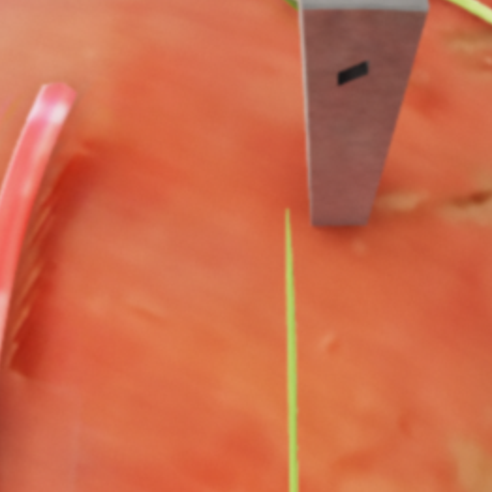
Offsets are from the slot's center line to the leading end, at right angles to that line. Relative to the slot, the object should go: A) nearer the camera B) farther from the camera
A
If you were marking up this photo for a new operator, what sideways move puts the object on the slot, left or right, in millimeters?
Right, 12.0 mm
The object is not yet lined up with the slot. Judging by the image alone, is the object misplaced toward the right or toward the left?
Toward the left
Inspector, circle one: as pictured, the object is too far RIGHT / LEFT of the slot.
Left
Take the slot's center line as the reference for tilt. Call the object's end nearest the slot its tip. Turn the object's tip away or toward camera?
toward
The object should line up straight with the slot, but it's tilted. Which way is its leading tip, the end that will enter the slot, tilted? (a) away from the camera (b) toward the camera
a
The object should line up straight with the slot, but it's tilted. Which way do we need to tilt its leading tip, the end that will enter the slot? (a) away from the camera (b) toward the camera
b
